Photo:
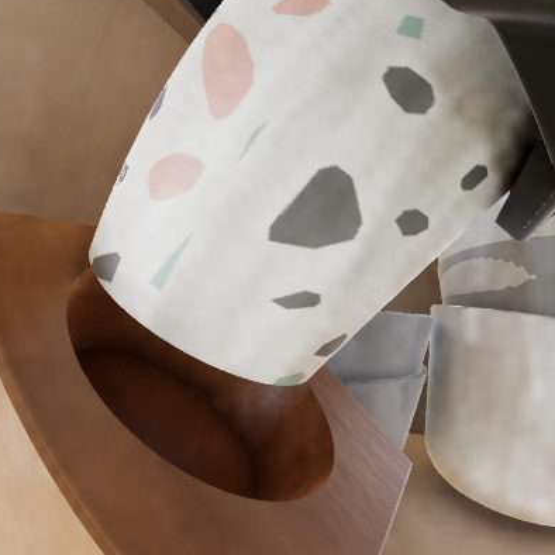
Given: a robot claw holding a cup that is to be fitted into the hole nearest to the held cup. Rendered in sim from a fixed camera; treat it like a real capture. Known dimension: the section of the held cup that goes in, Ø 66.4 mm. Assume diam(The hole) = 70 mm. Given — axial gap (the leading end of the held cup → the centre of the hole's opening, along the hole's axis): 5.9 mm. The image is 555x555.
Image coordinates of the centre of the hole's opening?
(217, 361)
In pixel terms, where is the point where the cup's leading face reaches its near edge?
(161, 341)
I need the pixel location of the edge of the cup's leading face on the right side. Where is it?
(311, 370)
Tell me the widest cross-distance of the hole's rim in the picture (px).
322 px
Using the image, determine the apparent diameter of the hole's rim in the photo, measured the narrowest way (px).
162 px
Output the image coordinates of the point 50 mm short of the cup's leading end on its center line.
(342, 121)
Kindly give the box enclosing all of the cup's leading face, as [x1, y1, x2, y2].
[88, 233, 310, 388]
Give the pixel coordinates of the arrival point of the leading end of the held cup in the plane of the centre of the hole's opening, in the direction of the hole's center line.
(193, 318)
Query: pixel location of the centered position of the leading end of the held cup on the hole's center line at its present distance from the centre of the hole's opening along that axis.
(233, 342)
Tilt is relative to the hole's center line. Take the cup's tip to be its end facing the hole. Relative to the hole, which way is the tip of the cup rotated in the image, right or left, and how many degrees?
Right, 6.0 degrees
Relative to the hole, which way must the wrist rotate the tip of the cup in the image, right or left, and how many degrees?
Left, 6.0 degrees
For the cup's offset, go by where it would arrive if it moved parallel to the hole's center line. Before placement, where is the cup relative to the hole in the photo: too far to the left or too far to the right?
It's too far to the left.
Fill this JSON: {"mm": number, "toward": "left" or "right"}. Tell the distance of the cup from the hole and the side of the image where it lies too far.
{"mm": 10.6, "toward": "left"}
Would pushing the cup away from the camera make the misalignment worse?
Yes
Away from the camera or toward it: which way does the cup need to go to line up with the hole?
toward
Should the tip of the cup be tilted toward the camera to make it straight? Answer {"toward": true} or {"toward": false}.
{"toward": false}
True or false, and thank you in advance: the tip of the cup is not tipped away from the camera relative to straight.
True
